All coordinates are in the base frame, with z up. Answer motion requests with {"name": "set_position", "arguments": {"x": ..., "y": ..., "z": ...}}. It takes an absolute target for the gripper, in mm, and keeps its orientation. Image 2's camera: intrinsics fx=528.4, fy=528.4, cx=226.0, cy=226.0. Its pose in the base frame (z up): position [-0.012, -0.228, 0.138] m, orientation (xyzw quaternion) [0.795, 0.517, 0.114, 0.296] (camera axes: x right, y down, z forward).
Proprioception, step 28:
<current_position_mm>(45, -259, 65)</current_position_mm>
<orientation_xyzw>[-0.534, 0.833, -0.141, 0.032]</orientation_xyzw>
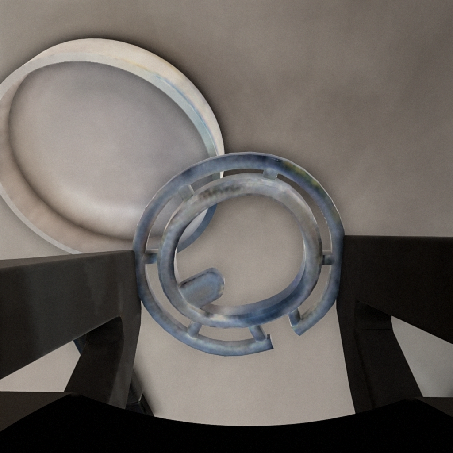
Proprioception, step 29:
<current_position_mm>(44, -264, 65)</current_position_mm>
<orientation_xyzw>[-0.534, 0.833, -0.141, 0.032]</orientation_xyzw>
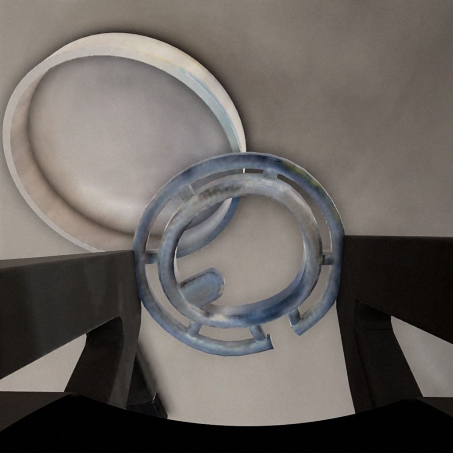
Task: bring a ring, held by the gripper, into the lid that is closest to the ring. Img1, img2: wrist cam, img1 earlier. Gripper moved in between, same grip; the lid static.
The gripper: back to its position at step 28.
{"name": "set_position", "arguments": {"x": 45, "y": -259, "z": 65}}
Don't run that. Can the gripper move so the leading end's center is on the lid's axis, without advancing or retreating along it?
{"name": "set_position", "arguments": {"x": 25, "y": -282, "z": 65}}
